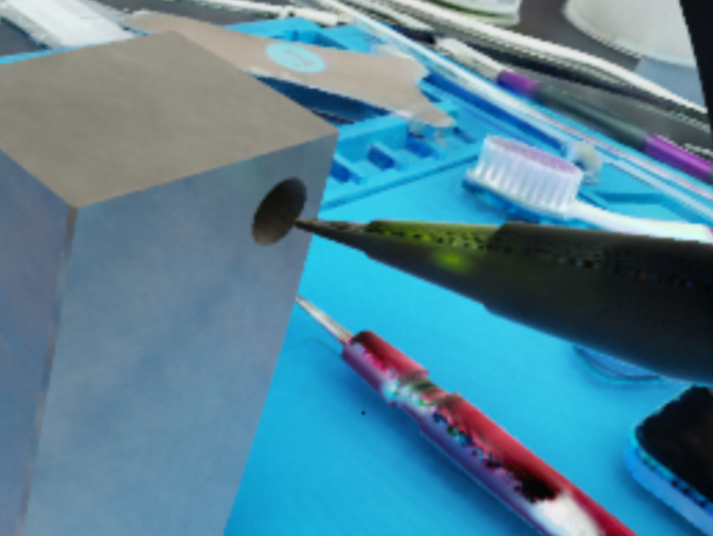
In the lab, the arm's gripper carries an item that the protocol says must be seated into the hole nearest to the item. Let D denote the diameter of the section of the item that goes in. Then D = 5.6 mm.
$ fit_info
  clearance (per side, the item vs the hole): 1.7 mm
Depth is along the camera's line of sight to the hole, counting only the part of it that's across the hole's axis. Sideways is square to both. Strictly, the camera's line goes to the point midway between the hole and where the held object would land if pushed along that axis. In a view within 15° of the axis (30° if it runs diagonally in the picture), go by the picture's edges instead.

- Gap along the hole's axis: 3 mm
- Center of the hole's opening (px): x=279, y=212
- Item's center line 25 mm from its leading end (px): x=480, y=264
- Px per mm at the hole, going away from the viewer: 4.6

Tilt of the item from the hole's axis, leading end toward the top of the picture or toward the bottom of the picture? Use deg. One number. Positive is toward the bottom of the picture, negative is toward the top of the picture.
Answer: 17

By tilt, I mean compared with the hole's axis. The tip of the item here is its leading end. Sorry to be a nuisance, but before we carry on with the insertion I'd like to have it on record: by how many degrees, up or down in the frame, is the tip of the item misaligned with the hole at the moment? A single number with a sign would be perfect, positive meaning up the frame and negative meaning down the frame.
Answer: -17°
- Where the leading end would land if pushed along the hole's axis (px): x=278, y=209
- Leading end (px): x=297, y=222

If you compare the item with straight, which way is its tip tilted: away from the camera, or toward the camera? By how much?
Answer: Away from the camera, 11 degrees

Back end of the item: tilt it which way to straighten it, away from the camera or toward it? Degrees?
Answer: Away from the camera, 11°
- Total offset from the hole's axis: 1 mm
